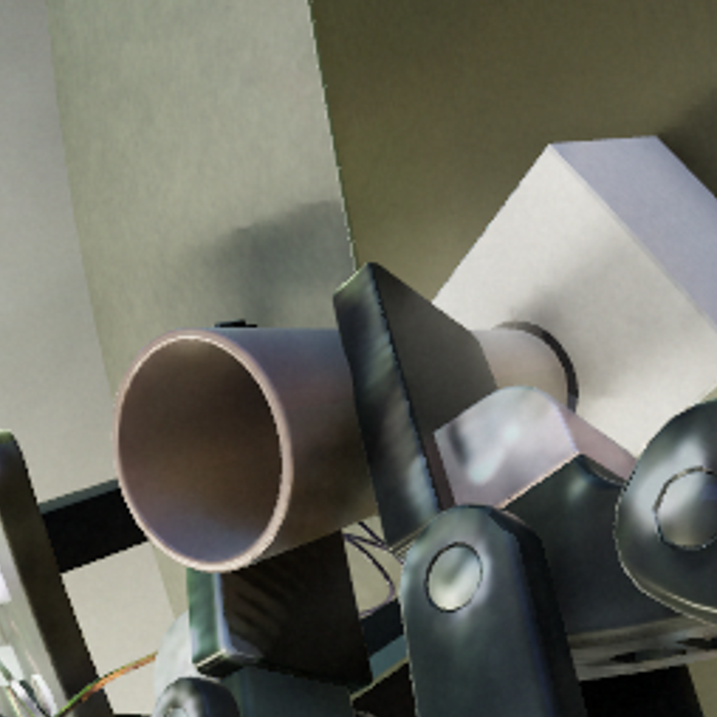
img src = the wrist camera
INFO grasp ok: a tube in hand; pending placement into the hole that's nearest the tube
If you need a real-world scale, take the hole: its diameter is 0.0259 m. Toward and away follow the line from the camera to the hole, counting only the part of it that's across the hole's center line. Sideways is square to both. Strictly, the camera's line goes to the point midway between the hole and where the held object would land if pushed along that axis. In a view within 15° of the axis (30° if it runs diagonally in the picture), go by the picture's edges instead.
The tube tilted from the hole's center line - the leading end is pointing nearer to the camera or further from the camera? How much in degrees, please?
20° further

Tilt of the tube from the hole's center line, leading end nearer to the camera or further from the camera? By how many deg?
20° further

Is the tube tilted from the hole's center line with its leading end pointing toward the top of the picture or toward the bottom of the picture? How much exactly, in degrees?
5° down

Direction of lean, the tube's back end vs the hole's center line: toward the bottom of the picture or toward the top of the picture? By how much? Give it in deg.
5° up
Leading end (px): (508, 390)
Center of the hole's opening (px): (523, 382)
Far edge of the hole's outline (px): (480, 403)
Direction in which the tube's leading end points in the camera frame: [0.44, 0.09, 0.89]
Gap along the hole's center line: 4.9 mm
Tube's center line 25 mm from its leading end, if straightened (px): (425, 431)
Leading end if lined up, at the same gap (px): (509, 389)
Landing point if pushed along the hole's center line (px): (522, 383)
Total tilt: 21°
